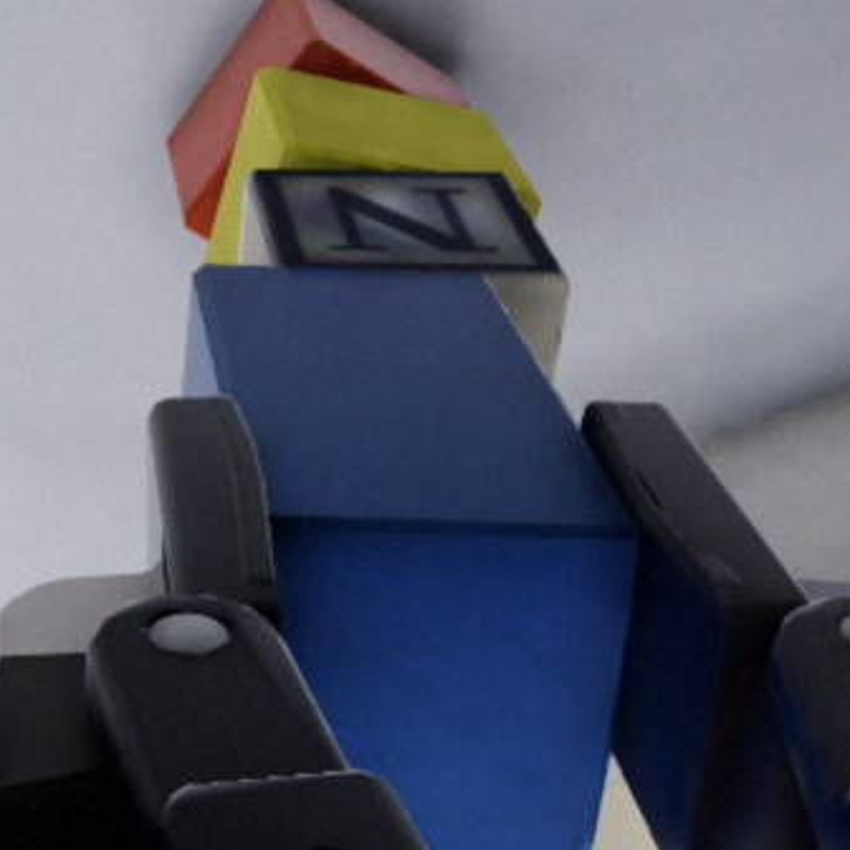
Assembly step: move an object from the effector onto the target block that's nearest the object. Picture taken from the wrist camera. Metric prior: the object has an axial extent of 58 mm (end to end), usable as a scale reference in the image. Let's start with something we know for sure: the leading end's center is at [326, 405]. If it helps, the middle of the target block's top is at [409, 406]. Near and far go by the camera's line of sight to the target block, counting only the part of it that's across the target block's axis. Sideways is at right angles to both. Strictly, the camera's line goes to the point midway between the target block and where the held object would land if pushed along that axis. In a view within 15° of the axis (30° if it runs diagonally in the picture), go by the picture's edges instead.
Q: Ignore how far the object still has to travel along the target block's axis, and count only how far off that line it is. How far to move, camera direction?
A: 5.7 mm away from the camera.

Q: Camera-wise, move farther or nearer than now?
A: Farther

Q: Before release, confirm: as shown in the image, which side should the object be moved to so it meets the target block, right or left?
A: Right

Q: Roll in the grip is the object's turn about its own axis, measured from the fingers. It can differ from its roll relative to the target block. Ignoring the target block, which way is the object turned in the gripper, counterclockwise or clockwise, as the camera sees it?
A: It's turned clockwise in the gripper.

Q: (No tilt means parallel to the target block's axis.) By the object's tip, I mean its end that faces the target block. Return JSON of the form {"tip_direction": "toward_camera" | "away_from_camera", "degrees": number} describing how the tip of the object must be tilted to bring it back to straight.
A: {"tip_direction": "toward_camera", "degrees": 5}

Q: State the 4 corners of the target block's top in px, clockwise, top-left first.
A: [277, 269], [574, 274], [532, 533], [253, 530]

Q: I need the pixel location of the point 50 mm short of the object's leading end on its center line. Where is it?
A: [410, 649]

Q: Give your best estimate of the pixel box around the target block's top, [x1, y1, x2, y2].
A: [253, 269, 574, 533]

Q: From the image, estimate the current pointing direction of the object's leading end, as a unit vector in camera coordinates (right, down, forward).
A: [-0.03, -0.40, 0.92]

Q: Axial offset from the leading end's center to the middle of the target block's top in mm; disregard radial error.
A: 4.2 mm

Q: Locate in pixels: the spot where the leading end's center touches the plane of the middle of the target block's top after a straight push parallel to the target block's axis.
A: [320, 386]
